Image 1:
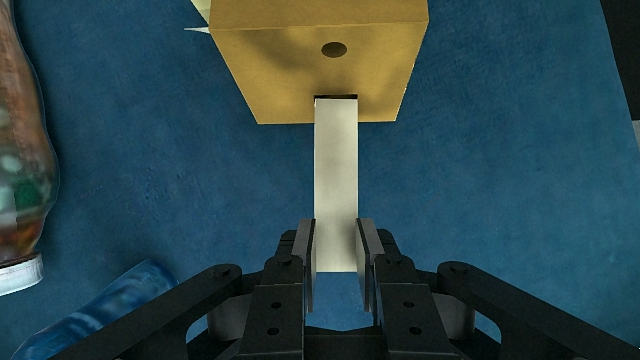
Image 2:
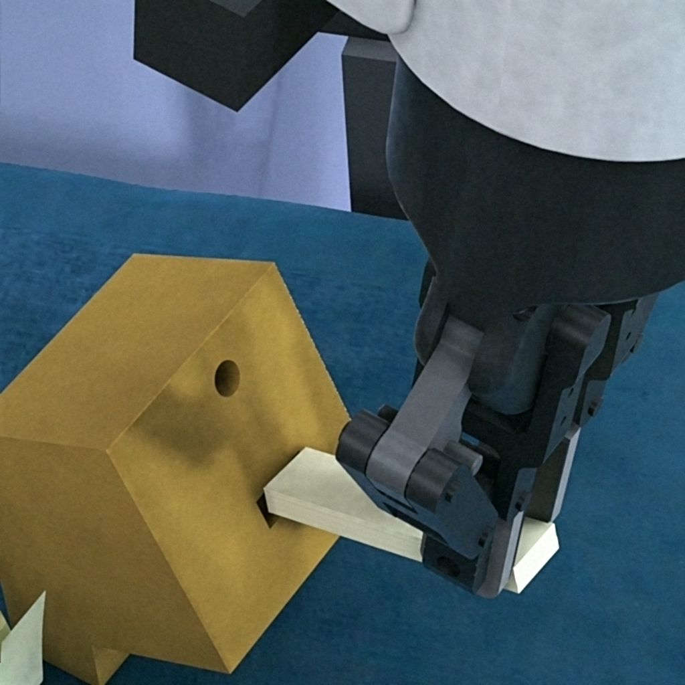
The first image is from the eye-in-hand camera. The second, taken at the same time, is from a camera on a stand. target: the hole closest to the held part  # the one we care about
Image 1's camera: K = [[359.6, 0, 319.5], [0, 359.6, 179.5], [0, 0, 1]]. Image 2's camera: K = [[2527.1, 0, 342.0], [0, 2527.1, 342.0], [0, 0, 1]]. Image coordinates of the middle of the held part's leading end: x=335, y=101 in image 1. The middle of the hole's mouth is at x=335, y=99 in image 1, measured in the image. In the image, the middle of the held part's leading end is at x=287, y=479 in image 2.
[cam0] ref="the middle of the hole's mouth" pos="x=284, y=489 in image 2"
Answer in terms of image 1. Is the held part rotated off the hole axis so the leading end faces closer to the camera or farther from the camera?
Closer
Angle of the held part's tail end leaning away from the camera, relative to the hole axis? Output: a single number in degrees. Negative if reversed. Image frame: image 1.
+11
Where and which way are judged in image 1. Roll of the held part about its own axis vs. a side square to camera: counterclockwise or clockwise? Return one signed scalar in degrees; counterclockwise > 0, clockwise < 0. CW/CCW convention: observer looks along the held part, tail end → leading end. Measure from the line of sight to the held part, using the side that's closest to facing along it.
-6
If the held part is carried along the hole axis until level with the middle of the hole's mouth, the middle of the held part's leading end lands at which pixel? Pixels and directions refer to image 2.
x=278, y=478
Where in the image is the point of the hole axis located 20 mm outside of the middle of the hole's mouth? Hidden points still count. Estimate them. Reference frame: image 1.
x=336, y=139
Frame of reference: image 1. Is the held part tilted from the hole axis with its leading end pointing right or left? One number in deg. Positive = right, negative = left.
+1
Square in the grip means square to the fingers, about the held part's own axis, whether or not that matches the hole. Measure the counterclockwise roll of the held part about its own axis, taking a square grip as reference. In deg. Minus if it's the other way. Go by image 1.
-5
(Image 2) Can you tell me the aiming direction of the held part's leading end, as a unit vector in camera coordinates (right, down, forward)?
[-0.81, -0.22, 0.54]
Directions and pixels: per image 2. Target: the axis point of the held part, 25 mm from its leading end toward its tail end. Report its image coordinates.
x=366, y=504
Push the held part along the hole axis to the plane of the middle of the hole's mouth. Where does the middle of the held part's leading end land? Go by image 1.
x=335, y=95
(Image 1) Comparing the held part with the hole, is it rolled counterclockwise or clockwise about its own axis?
Clockwise
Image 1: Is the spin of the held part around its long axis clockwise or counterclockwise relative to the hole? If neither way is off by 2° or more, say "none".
Clockwise
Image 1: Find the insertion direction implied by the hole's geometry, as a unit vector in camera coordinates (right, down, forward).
[0.00, -0.96, 0.27]
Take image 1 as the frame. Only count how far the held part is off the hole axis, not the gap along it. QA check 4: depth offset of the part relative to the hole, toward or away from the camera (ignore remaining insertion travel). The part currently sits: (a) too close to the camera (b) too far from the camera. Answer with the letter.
a
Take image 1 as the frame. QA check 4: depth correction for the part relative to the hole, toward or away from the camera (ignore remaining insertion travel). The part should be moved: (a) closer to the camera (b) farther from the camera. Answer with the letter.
b
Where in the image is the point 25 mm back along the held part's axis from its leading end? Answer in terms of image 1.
x=335, y=156
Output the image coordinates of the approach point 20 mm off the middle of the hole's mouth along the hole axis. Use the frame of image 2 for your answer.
x=343, y=497
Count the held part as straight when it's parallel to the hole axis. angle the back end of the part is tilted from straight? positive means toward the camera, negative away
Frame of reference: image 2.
-8°
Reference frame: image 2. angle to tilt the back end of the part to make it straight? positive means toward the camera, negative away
+8°
